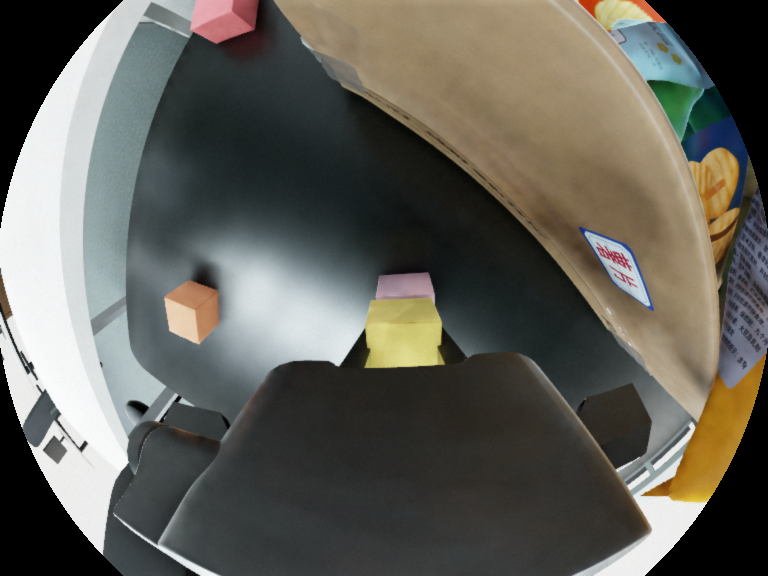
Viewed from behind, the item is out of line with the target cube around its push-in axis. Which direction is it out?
Clockwise
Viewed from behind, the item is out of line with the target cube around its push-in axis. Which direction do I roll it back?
Counterclockwise
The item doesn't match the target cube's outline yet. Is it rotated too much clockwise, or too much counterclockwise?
It's rotated too much clockwise.
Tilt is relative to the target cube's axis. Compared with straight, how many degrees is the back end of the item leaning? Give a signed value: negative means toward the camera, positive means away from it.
-8°
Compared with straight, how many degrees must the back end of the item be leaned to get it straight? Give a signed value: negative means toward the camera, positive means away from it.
+8°
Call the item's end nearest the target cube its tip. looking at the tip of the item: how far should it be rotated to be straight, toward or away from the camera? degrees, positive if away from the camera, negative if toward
-8°
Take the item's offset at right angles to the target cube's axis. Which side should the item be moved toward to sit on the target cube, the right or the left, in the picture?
right
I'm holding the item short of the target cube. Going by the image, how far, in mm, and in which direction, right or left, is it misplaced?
3 mm, left
